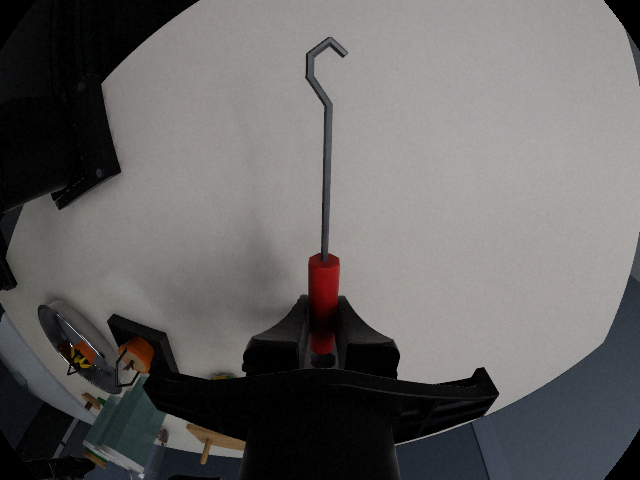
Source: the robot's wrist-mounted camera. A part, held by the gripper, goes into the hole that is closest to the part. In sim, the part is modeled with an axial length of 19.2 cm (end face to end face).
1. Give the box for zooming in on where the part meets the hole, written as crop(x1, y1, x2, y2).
crop(260, 260, 380, 380)
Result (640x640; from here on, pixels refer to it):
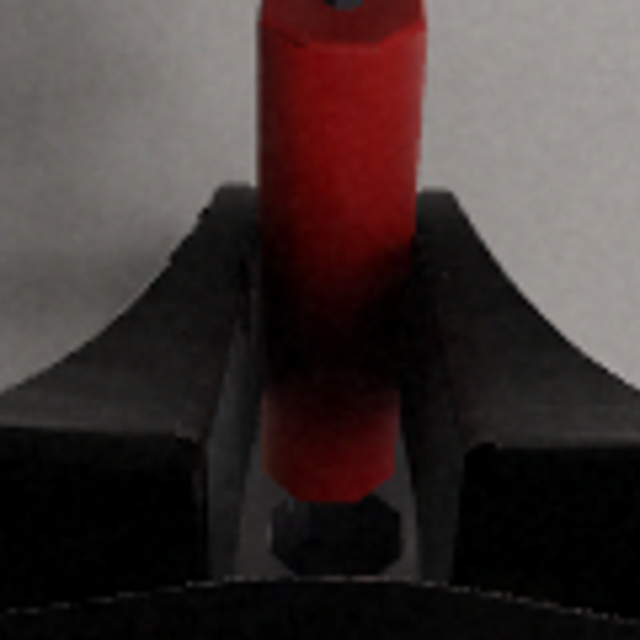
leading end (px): [327, 457]
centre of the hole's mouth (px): [335, 533]
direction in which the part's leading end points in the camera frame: [-0.02, 0.90, 0.44]
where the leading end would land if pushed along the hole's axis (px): [322, 545]
